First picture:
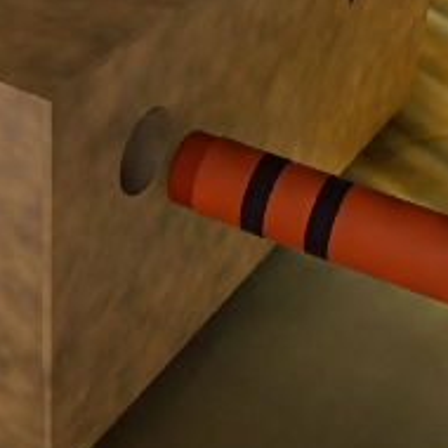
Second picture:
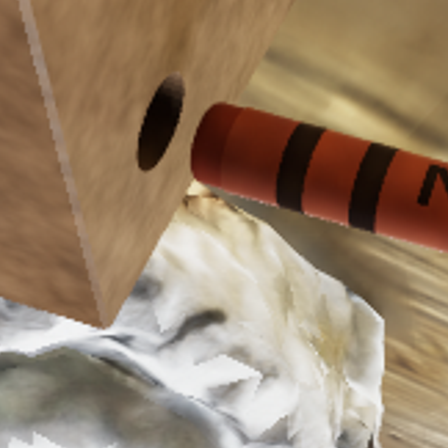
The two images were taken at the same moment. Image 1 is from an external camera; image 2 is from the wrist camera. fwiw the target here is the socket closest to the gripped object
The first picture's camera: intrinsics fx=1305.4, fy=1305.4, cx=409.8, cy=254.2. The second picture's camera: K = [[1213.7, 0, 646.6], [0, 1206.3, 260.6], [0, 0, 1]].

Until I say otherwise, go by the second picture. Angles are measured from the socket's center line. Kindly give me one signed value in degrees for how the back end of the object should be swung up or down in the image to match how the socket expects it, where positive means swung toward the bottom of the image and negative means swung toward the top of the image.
+3.2°

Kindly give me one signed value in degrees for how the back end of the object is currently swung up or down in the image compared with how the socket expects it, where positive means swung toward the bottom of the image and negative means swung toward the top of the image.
-3.2°

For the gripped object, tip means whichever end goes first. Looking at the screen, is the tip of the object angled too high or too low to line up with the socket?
Too low

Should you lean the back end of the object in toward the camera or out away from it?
away

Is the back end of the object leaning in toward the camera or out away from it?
toward

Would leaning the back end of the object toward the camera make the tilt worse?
Yes
